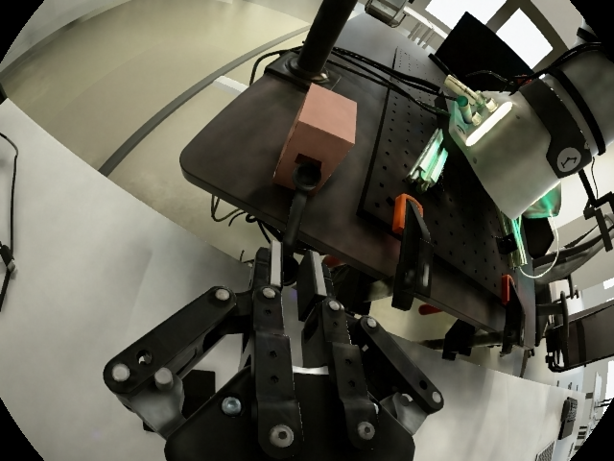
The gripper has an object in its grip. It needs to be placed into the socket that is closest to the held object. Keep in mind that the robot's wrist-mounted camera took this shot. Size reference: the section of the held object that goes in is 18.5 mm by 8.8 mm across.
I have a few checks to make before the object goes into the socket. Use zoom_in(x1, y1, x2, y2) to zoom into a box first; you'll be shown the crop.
zoom_in(250, 120, 390, 260)
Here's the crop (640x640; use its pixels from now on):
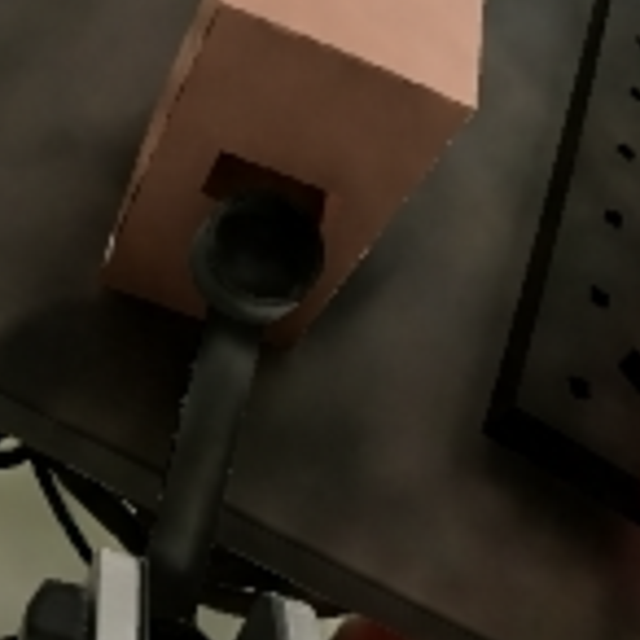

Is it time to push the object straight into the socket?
Not yet. Tilt the object's rear end 15° towards the camera, pivoting on its leading end. Turn it 2° counterclockwise, as seen from its rear end. Then guide it straight in.
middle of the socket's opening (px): [271, 195]
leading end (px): [270, 201]
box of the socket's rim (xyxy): [198, 149, 345, 238]
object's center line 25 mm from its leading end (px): [235, 351]
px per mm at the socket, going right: 6.5
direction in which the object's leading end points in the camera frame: [0.21, -0.96, 0.21]
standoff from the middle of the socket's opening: 1 mm
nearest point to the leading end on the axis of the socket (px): [269, 202]
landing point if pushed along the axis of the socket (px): [271, 194]
